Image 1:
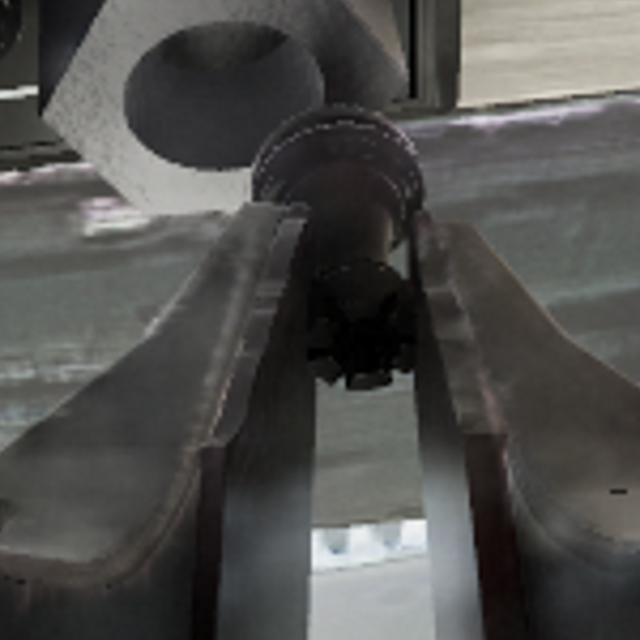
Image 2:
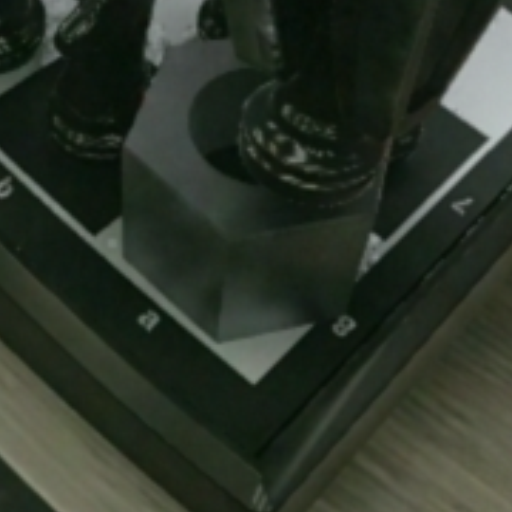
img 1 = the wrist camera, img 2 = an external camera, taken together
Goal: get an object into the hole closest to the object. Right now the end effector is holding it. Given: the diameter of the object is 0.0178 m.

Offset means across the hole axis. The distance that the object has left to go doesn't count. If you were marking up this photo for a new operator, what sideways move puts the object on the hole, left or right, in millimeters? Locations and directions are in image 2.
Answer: Left, 5.8 mm

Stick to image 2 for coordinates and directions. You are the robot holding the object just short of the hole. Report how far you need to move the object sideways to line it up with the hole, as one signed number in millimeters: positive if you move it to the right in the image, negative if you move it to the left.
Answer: -5.8 mm

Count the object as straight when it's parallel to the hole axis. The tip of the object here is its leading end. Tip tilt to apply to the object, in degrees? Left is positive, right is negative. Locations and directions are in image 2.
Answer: -5°

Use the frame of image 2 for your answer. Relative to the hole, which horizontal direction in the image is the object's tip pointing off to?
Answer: Left

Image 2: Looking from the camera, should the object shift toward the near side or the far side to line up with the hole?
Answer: Far side

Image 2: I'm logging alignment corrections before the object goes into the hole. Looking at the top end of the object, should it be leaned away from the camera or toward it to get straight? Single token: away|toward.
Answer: toward
